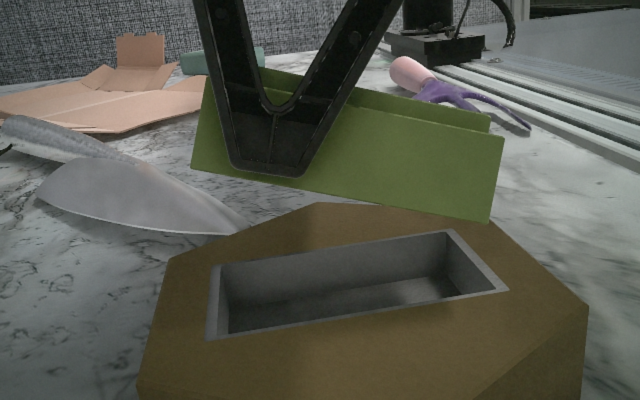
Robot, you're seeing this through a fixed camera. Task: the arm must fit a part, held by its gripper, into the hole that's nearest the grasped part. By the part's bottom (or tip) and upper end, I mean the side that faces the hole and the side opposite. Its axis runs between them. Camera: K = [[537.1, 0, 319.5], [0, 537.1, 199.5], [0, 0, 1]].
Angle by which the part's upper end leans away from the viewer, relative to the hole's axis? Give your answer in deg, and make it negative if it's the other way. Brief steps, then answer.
If it were straight, the part would be seen about 69° from end-on
It's seen about 89° from end-on
Its upper end leans 89 - 69 = 20° away from the viewer, so its bottom points toward the viewer
Final answer: 20
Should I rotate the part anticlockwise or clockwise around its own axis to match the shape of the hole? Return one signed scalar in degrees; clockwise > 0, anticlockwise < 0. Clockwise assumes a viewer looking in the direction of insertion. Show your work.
Across its bottom, its midline runs from (199, 169) to (462, 219)
Matched to the hole, that would run from (198, 169) to (458, 218)
So it's rolled about 4° clockwise
Final answer: -4
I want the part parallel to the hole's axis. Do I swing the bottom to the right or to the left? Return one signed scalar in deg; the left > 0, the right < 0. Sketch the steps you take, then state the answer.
Bottom at (334, 194)
20 mm back along its center line: (350, 110)
If it were straight, that would be at (325, 110)
The difference has a component of 24.6 px to the right
At about 4.4 px/mm, that's 24.6 / 4.4 = 5.6 mm
Its upper end leans asin(5.6 / 20) = 16° that way, so its bottom points to the left
Final answer: -16
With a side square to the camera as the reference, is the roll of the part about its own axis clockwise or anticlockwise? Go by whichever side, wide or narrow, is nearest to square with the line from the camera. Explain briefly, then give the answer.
Across its bottom, its midline runs from (199, 169) to (462, 219)
Square to the camera, that would run from (202, 169) to (467, 220)
So it's rolled about 7° anticlockwise
Final answer: Anticlockwise
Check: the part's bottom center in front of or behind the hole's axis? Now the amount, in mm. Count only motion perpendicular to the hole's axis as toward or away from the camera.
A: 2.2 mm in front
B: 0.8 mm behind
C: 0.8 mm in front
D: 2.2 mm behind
A
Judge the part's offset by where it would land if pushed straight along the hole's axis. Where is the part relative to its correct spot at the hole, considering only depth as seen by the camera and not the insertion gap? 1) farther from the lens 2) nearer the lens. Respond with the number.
2
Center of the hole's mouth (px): (346, 276)
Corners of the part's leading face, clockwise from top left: (189, 168), (207, 170), (440, 214), (488, 225)
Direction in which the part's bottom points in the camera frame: [-0.19, 0.98, 0.03]
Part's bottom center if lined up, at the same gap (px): (338, 191)
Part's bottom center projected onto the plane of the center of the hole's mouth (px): (342, 281)
